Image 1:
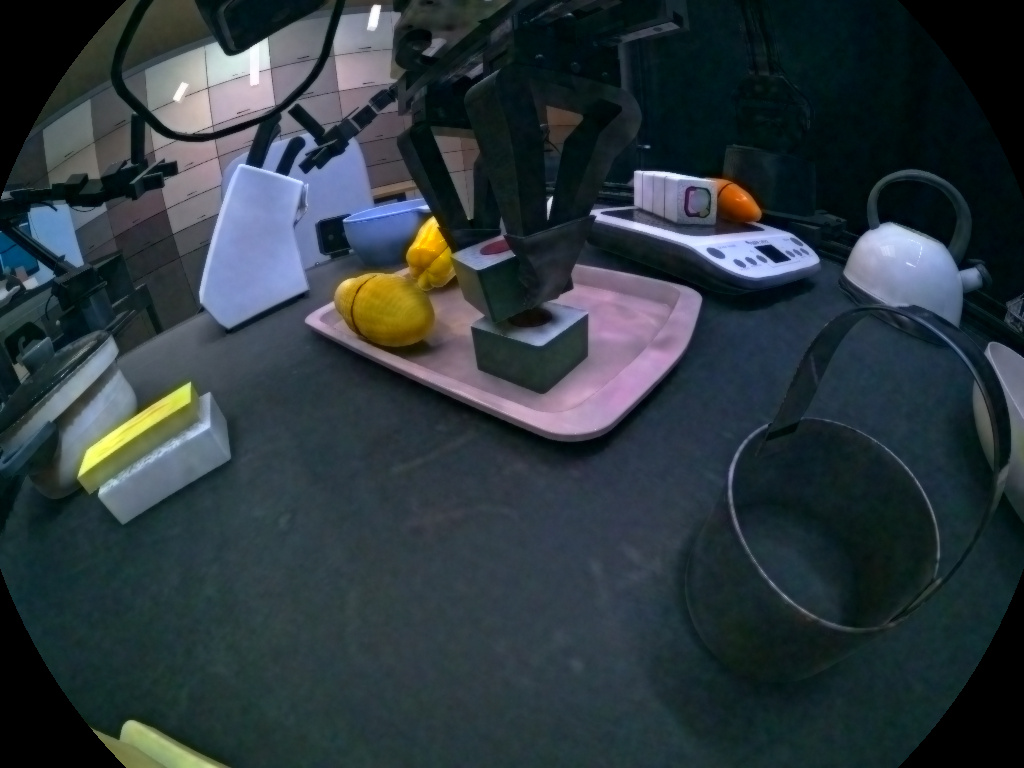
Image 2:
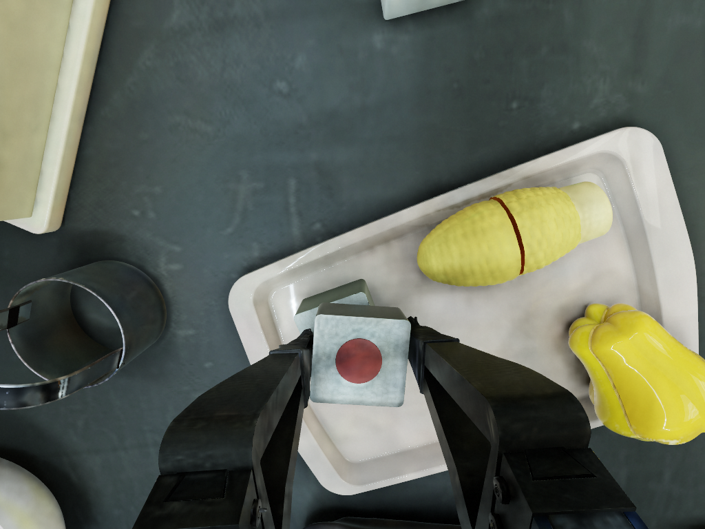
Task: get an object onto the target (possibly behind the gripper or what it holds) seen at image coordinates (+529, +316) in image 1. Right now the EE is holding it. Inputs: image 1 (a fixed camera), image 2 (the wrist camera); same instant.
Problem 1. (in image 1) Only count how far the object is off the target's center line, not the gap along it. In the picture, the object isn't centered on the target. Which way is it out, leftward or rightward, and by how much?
Leftward, 5 mm

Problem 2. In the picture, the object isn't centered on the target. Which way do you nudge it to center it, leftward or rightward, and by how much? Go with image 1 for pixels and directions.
Rightward, 5 mm

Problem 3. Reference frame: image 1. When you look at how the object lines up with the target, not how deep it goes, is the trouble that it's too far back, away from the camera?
Yes

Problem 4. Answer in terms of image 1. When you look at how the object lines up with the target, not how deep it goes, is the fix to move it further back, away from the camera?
No

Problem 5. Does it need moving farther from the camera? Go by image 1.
No.

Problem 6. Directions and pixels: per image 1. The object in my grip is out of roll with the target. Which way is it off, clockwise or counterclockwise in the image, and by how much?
Clockwise, by 25°.

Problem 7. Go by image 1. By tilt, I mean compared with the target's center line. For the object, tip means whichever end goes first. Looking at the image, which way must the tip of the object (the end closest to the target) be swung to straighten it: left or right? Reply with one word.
left

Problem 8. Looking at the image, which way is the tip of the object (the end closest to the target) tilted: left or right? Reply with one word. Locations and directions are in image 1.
right

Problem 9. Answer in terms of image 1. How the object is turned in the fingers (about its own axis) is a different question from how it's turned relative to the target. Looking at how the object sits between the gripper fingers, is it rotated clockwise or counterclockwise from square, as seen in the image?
Clockwise

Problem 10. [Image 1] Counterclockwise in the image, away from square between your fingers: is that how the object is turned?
No

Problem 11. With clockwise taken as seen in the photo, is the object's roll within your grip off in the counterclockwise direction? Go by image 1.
No
